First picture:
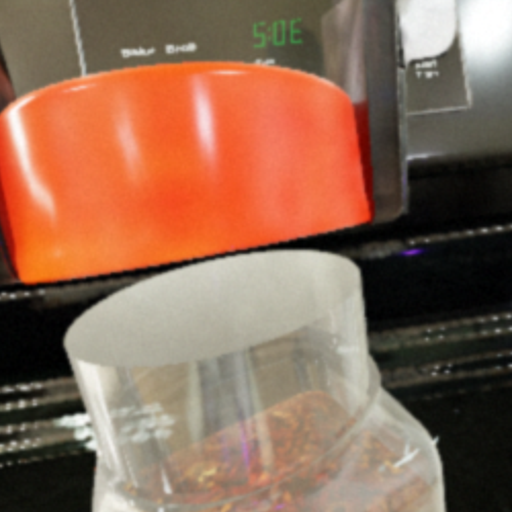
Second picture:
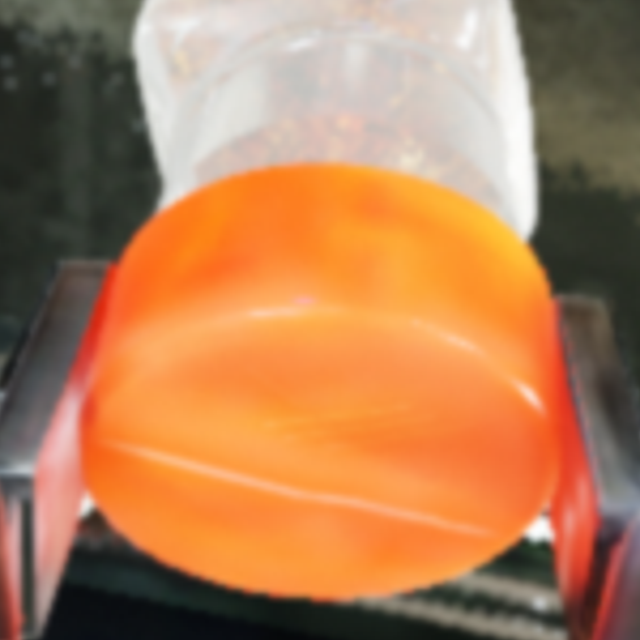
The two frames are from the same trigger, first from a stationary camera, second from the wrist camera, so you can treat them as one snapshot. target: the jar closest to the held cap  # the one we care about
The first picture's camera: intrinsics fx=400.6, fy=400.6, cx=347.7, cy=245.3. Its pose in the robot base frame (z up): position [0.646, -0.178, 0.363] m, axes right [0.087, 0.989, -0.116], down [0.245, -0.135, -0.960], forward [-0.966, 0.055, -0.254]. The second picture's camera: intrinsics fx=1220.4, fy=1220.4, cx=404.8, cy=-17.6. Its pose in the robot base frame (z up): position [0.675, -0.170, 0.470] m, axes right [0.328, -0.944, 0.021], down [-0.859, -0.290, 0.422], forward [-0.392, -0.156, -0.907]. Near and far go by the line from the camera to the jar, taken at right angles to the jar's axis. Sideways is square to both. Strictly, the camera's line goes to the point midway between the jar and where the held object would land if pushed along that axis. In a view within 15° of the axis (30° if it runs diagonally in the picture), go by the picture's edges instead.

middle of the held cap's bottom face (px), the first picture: (218, 248)
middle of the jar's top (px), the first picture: (225, 289)
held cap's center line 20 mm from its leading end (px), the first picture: (197, 136)
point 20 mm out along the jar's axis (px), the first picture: (202, 181)
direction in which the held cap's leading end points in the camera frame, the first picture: [0.16, 0.98, 0.08]
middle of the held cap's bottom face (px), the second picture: (332, 319)
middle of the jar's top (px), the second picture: (335, 278)
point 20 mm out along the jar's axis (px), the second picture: (330, 387)
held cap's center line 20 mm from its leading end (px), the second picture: (321, 460)
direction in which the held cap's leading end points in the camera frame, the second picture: [0.01, -0.58, 0.82]
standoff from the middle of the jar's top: 7.8 mm
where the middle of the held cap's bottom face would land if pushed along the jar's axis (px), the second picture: (333, 279)
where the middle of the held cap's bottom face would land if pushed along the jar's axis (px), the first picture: (226, 289)
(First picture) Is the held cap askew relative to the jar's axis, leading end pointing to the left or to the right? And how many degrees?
left, 1°
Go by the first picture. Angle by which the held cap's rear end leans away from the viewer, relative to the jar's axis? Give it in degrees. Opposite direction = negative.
11
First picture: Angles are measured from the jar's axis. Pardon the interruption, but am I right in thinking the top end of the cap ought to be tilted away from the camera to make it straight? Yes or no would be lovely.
No
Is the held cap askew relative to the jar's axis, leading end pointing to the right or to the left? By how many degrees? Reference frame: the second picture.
right, 1°
